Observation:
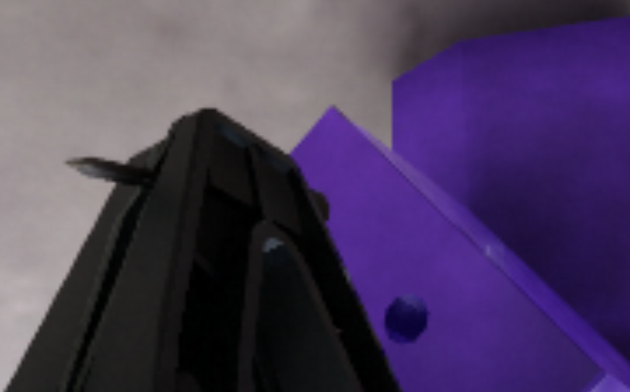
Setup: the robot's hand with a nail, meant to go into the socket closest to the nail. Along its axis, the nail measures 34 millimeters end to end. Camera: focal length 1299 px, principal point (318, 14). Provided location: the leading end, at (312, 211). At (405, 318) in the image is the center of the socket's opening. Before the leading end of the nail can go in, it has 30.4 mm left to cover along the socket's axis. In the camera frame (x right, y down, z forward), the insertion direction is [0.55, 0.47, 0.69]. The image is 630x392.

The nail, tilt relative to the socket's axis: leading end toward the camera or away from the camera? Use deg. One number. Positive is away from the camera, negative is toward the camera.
9
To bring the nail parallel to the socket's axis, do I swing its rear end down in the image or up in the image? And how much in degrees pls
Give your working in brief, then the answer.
Leading end at (312, 211)
30 mm back along its center line: (98, 168)
If it were straight, that would be at (104, 74)
The difference has a component of 81.9 px down in the image
At about 12.87 px/mm, that's 81.9 / 12.87 = 6.4 mm
Its rear end leans asin(6.4 / 30) = 12° that way, so its leading end points up in the image
Answer: up, 12 degrees
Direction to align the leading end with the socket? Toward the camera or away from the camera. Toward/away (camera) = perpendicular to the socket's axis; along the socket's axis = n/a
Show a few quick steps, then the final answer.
Leading end at (312, 211), socket at (405, 318)
Gap along the axis ≈ 30.4 mm
Pushed straight in, it lands at (462, 310)
Its miss has a component of 44.1 px toward the camera
Scale that way ≈ 7.39 px/mm
Offset = 44.1 / 7.39 = 6.0 mm
Answer: away
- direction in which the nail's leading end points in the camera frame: [0.55, 0.23, 0.81]
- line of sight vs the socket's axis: 36 degrees
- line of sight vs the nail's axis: 34 degrees
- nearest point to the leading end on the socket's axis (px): (250, 224)
